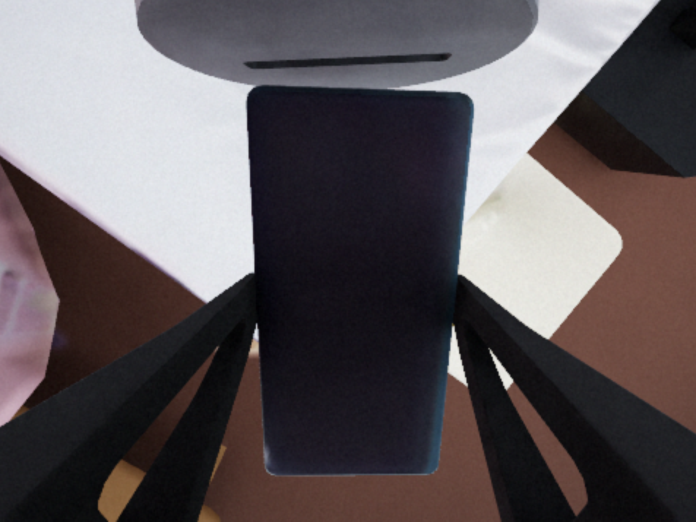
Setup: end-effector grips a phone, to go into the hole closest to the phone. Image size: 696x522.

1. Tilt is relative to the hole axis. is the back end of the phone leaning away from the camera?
yes
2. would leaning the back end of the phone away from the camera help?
no
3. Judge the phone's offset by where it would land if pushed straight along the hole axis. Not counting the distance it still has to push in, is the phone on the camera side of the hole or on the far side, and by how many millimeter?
On the camera side, 12 mm.
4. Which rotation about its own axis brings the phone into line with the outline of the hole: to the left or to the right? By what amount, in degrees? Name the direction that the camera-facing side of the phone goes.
0.9 degrees left
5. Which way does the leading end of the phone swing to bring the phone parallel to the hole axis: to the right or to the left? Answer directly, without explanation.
Left
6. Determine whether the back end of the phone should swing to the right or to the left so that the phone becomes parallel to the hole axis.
Right
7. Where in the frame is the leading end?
(362, 88)
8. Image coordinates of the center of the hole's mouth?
(348, 61)
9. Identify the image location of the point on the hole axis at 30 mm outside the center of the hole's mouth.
(352, 145)
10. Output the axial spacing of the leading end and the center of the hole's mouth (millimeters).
12
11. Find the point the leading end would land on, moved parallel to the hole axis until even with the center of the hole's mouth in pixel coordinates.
(360, 49)
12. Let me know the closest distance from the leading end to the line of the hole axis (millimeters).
13
